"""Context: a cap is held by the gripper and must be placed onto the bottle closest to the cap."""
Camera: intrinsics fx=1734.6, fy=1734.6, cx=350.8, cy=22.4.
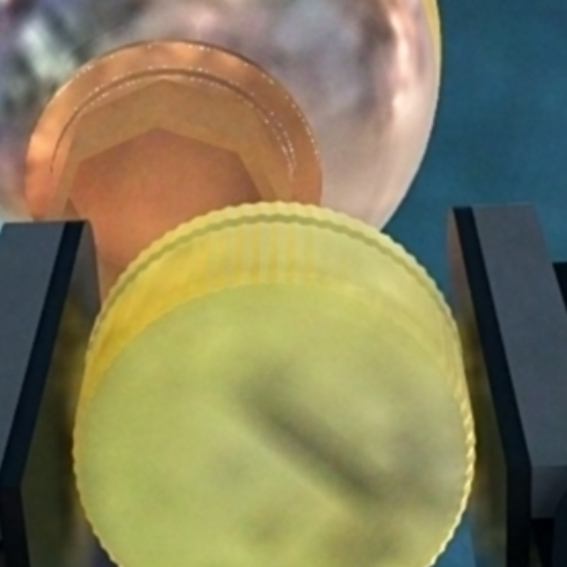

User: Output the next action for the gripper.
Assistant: Swing the cap's rear end 3° to the far side, pivoting on its leading end. Shift the cap 11.4 mm left and 4.5 mm to the far side. Then push it straight on.
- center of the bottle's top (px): (165, 229)
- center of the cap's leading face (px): (275, 377)
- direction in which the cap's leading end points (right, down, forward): [-0.02, -0.25, 0.97]
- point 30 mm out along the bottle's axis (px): (136, 378)
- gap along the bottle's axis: 35.4 mm
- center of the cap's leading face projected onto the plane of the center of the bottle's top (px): (283, 201)
